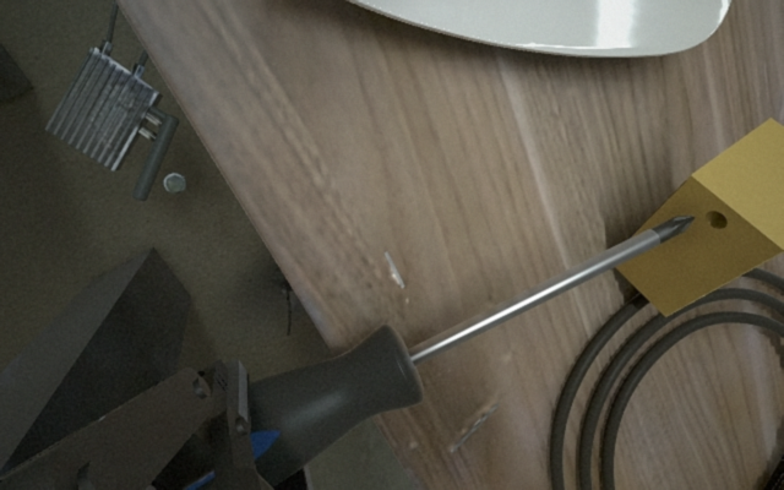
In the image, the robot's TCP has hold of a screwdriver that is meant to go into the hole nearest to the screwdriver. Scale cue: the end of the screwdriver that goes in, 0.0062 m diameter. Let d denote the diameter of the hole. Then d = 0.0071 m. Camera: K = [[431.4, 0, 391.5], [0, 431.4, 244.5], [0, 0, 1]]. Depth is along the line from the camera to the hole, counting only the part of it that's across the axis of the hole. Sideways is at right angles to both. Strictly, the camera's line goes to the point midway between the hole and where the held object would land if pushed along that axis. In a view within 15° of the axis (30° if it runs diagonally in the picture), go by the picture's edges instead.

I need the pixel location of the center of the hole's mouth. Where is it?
(716, 219)
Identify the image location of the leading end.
(693, 217)
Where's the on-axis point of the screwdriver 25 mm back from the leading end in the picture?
(627, 250)
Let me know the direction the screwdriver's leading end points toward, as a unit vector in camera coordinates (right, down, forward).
[0.89, -0.45, 0.00]
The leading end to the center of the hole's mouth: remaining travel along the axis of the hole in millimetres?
5 mm
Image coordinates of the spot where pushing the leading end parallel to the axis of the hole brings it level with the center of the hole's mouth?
(703, 209)
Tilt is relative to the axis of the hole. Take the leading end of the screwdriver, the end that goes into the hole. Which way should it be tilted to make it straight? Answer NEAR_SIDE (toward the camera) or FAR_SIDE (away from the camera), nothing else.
FAR_SIDE
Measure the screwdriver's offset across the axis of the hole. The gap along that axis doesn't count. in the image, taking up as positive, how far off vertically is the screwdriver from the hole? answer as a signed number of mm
+5 mm
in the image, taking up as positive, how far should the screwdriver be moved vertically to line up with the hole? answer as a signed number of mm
-5 mm
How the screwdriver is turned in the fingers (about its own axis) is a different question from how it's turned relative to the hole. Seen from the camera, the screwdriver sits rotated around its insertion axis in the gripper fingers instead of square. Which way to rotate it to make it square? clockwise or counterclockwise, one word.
counterclockwise
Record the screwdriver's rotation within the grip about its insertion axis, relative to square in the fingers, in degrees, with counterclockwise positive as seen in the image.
-19°
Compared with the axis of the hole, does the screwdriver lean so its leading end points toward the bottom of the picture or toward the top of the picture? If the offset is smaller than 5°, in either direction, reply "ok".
down
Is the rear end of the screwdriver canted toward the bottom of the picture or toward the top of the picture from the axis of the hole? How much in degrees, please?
10° up
